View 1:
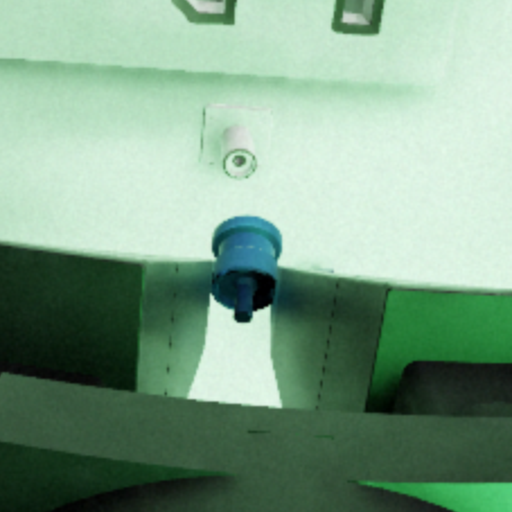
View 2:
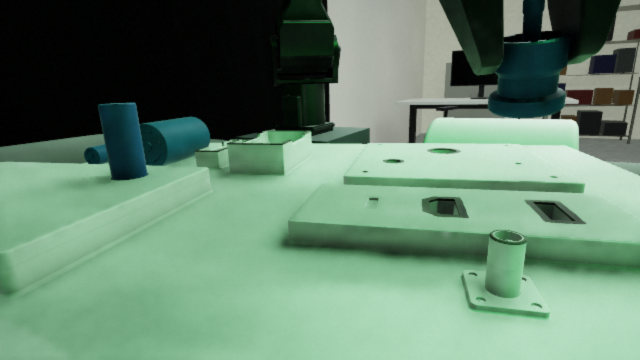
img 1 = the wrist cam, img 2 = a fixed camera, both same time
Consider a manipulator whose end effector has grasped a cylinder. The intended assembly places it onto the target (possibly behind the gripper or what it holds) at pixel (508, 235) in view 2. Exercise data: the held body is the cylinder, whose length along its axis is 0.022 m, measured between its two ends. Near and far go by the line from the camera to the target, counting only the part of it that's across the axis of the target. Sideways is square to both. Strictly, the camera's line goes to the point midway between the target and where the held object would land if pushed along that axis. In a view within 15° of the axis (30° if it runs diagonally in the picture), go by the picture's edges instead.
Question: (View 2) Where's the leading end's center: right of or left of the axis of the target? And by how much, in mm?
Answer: Right, 0.3 mm
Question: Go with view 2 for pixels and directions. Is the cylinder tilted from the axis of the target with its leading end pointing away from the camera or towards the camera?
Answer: Away
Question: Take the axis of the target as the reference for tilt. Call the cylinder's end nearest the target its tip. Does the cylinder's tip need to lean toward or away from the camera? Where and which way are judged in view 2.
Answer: It needs to lean toward the camera.
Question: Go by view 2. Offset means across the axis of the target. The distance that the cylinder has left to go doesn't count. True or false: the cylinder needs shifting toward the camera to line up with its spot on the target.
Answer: False
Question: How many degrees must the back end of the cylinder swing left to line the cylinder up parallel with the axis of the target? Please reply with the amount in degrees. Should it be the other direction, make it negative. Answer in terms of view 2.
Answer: -0.9
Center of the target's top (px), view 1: (239, 164)
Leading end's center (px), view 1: (247, 238)
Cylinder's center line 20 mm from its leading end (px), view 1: (243, 310)
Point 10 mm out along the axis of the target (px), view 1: (242, 183)
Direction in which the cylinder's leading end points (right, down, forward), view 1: [0.05, -0.54, 0.84]
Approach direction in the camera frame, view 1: [-0.05, -0.34, 0.94]
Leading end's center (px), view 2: (524, 108)
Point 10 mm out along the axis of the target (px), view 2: (512, 197)
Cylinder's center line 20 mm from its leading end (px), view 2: (533, 9)
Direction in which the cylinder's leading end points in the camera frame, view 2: [0.16, 0.88, 0.45]
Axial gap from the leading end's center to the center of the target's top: 31.5 mm
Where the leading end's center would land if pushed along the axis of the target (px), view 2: (509, 238)
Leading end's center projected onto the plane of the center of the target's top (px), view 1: (238, 171)
